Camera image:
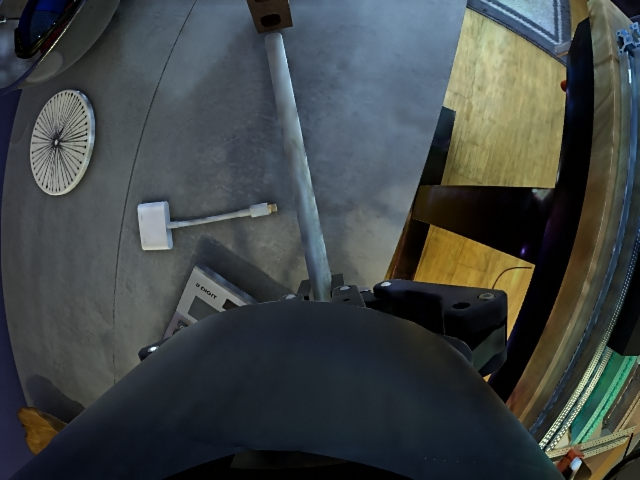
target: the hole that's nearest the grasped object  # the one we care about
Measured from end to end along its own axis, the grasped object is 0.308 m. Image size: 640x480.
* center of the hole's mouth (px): (270, 20)
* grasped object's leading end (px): (272, 36)
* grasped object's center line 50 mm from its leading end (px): (285, 101)
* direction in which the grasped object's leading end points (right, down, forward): [-0.20, -0.98, -0.06]
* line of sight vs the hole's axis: 44°
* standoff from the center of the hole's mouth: 10.2 mm
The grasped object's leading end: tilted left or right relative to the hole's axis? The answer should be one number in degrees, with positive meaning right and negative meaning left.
-1
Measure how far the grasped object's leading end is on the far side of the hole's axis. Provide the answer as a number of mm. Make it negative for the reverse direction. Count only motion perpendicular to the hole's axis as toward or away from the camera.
5.3
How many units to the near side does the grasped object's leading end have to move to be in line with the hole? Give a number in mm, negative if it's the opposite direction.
5.3
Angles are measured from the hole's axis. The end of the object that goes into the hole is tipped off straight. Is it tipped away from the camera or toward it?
toward
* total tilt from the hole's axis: 6°
